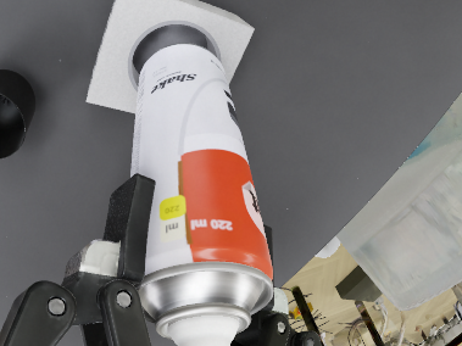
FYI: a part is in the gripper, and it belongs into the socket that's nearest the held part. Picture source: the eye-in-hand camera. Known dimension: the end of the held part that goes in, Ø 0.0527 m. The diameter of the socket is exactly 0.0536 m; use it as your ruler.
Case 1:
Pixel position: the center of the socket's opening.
x=175, y=65

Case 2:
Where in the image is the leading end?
x=182, y=79

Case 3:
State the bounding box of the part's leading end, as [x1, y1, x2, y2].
[140, 42, 224, 113]

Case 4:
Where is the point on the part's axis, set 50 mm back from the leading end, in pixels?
x=186, y=131

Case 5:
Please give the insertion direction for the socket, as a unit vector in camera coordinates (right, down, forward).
[-0.18, -0.61, 0.77]

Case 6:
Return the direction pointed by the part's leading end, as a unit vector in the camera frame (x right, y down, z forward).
[-0.08, -0.74, 0.67]

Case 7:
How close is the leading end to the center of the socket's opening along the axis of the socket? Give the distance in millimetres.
7 mm

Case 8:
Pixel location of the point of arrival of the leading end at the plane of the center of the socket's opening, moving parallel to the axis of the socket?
x=180, y=75

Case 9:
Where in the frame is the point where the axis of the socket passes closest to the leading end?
x=176, y=69

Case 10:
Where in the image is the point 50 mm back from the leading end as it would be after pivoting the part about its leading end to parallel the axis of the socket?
x=196, y=117

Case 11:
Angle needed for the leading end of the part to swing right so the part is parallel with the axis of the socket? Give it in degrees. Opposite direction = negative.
-8

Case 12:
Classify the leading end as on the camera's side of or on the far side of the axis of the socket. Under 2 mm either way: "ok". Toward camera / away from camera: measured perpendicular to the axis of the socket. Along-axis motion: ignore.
Far side

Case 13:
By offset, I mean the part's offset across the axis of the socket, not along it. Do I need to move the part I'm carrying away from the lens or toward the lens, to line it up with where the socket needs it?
I need to move it toward the lens.

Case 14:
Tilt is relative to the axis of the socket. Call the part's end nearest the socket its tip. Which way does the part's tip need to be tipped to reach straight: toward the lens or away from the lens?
Away from the lens, by 7°.

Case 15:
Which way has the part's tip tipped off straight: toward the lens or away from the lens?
Toward the lens, by 7°.

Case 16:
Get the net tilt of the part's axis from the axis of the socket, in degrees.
11 degrees
